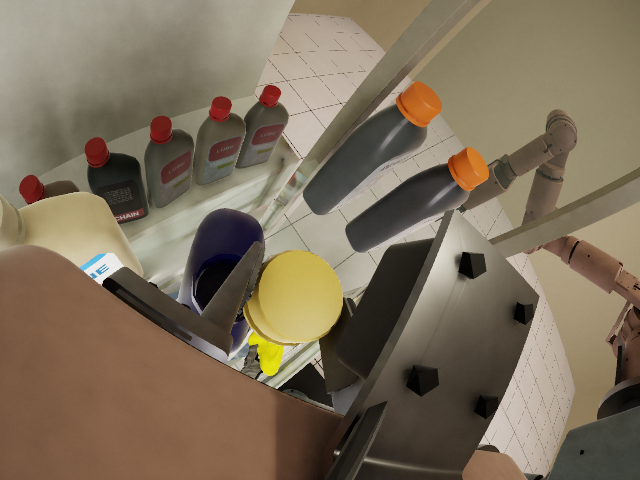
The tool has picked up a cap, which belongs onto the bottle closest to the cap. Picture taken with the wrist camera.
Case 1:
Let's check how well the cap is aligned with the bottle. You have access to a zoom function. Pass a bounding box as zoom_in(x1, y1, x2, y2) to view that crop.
zoom_in(60, 160, 370, 470)
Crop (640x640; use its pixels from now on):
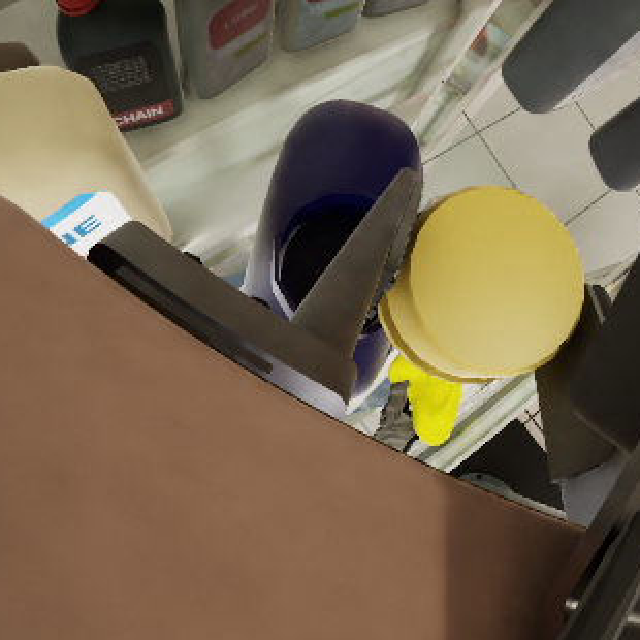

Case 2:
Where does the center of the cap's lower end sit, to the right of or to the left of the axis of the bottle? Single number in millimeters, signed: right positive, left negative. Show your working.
Lower end at (464, 293), bottle at (347, 260)
Gap along the axis ≈ 11.2 mm
Pushed straight on, it lands at (451, 298)
Its miss has a component of 106.3 px right
Scale that way ≈ 3.71 px/mm
Offset = 106.3 / 3.71 = 28.7 mm
Final answer: 28.7

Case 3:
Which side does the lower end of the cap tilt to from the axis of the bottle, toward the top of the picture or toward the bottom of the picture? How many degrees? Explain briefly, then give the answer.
Lower end at (464, 293)
20 mm back along its center line: (493, 280)
If it were straight, that would be at (493, 280)
The difference has a component of 0.3 px toward the top of the picture
At about 4.43 px/mm, that's 0.3 / 4.43 = 0.1 mm
Its back end leans asin(0.1 / 20) = 0° that way
Final answer: 0 deg

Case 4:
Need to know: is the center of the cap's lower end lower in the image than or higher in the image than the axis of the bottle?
Lower
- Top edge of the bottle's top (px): (354, 188)
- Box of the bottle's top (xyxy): [273, 188, 419, 335]
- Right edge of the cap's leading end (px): (546, 299)
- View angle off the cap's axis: 21 deg
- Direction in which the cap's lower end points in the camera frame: [-0.43, 0.34, 0.84]
